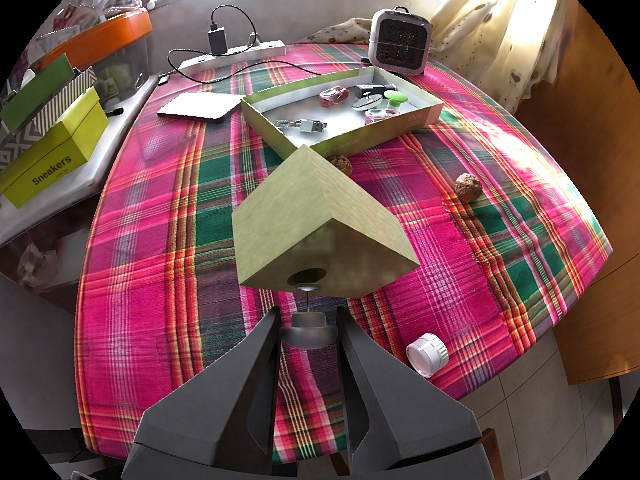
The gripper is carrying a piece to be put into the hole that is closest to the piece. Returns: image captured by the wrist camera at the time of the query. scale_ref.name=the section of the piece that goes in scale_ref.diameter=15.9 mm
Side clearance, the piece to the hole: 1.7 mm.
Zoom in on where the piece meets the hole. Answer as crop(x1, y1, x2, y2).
crop(230, 220, 380, 370)
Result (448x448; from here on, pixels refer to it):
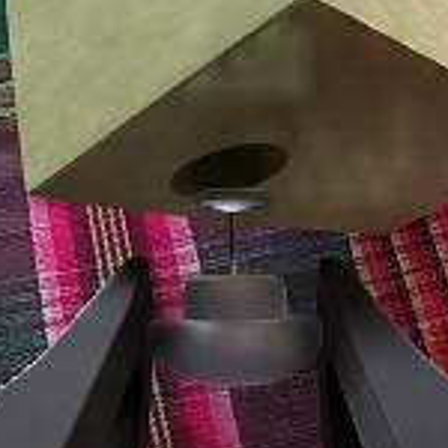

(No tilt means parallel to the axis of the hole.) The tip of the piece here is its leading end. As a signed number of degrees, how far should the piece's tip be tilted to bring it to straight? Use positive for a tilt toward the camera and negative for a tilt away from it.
-12°

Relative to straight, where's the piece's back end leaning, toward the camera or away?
It's leaning away from the camera.

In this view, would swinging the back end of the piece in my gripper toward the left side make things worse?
Yes

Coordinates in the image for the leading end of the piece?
(231, 190)

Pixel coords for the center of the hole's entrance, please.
(229, 172)

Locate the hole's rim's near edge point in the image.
(223, 148)

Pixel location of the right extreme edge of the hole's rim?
(288, 156)

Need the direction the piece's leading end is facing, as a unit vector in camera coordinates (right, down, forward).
[-0.03, -0.95, 0.31]

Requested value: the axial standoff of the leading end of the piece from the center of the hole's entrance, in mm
3.3

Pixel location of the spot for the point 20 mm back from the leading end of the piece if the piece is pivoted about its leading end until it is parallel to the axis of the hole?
(266, 313)

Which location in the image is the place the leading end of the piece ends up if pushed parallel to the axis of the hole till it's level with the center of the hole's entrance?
(226, 171)
